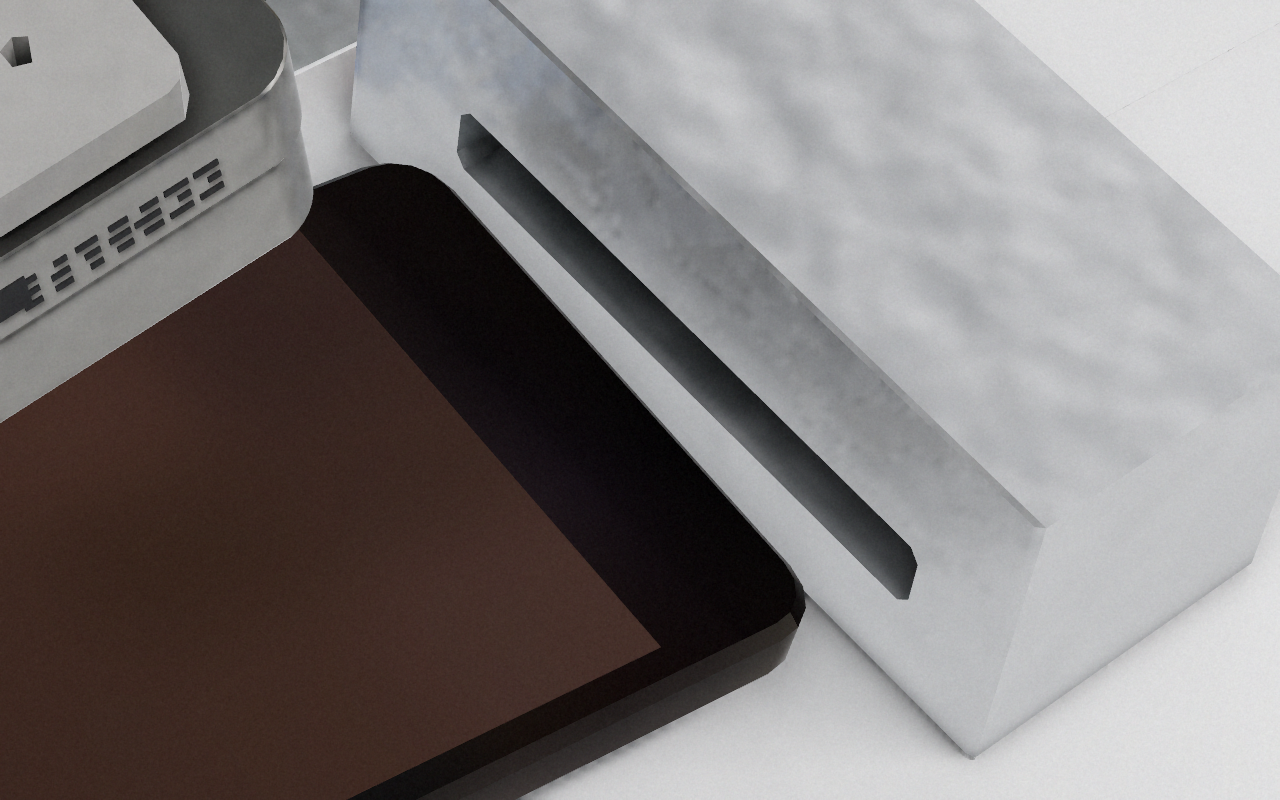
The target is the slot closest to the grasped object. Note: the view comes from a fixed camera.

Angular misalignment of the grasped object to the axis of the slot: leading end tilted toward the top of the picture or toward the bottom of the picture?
Down
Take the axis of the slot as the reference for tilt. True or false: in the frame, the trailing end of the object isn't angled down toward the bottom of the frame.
True
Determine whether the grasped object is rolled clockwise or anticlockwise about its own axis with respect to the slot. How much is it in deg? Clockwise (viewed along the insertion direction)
0°
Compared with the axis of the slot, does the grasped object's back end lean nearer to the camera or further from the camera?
Nearer
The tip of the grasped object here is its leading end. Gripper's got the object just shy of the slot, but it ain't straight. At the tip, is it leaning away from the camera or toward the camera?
Away
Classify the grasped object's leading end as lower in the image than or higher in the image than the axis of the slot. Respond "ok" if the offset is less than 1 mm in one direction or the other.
ok
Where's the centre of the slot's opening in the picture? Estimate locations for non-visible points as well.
(678, 350)
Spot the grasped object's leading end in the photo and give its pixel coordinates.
(611, 390)
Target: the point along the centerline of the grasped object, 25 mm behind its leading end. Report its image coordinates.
(442, 463)
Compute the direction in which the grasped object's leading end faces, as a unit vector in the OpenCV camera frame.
[0.76, -0.34, 0.55]
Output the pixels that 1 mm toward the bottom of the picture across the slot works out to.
8.5
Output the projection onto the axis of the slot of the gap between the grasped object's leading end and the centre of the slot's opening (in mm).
10.3
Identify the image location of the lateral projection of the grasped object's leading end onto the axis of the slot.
(612, 391)
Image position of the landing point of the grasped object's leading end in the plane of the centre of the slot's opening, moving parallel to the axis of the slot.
(678, 348)
